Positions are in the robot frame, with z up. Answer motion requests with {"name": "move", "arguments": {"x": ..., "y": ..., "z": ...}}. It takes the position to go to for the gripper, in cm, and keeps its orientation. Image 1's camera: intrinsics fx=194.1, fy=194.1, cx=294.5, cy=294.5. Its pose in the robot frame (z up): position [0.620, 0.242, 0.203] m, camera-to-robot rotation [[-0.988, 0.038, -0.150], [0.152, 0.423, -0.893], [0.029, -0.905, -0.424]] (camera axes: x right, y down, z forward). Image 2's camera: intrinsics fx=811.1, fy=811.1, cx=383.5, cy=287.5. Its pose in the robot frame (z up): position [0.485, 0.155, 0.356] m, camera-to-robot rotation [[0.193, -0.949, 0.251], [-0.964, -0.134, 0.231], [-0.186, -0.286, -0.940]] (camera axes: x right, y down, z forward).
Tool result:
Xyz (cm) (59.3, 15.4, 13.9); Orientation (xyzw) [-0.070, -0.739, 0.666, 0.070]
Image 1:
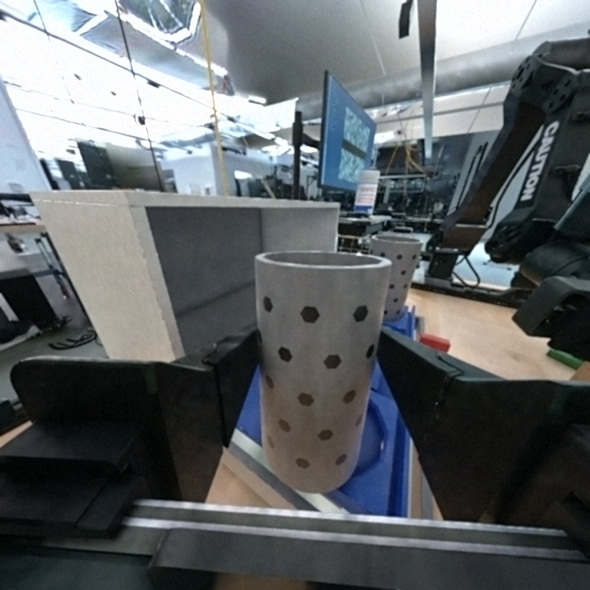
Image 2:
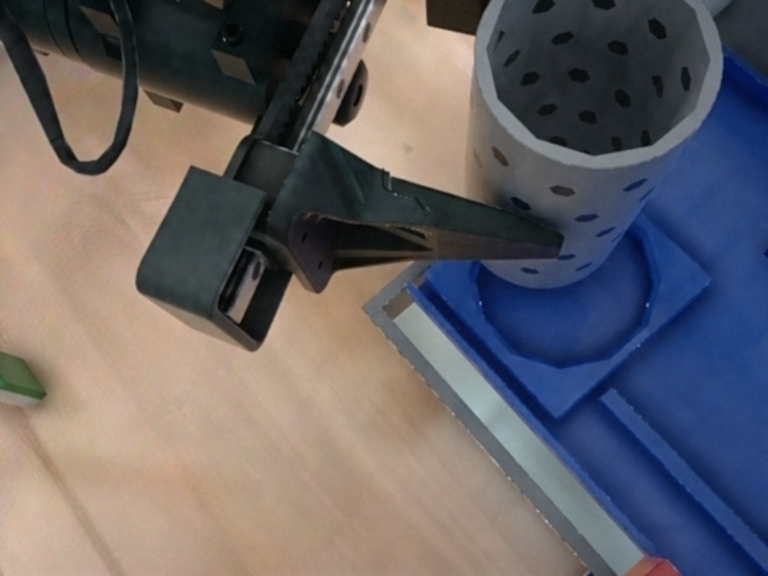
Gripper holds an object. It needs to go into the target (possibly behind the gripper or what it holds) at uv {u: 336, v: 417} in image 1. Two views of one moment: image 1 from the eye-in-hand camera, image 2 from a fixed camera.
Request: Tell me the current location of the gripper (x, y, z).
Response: (59.3, 15.4, 13.9)
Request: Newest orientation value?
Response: [-0.070, -0.739, 0.666, 0.070]
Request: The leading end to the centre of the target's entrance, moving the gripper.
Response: {"name": "move", "arguments": {"x": 57.1, "y": 14.3, "z": 13.3}}
